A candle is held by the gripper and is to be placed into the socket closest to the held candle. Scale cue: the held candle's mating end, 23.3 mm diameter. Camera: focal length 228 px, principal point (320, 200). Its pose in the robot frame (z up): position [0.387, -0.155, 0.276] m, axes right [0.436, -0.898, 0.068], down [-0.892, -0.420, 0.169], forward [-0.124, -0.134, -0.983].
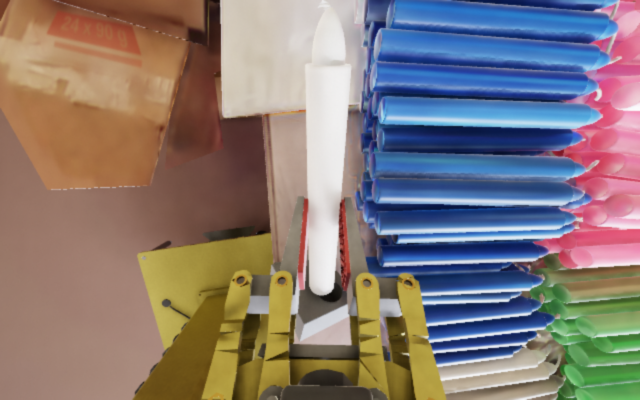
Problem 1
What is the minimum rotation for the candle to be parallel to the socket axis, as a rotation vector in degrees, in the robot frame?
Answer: [2, 6, -10]
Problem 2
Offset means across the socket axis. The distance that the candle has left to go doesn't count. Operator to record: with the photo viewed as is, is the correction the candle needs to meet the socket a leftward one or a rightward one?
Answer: Rightward
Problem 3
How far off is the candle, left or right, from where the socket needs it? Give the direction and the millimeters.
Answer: 8.2 mm left
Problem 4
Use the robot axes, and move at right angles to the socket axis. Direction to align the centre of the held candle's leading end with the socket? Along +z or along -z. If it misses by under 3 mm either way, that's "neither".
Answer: neither
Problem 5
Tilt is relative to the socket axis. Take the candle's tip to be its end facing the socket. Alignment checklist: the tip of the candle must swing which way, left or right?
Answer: left
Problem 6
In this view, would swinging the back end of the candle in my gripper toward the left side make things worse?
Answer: Yes
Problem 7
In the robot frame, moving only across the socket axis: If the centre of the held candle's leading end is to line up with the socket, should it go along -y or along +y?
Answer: -y
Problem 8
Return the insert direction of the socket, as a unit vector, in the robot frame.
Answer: [-0.91, -0.25, -0.33]
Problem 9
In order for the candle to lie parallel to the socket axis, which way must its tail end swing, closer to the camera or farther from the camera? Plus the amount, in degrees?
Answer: farther, 8 degrees
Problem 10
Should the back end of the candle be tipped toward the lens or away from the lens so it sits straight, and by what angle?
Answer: Away from the lens, 8°
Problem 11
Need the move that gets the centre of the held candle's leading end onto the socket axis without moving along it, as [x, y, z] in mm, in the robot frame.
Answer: [2.1, -8.1, 0.4]
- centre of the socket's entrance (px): (329, 290)
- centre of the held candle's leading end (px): (321, 284)
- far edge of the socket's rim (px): (331, 280)
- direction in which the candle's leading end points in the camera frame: [-0.02, 0.83, 0.56]
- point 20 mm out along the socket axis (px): (333, 275)
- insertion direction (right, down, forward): [-0.20, 0.86, 0.47]
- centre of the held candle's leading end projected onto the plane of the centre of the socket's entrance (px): (320, 288)
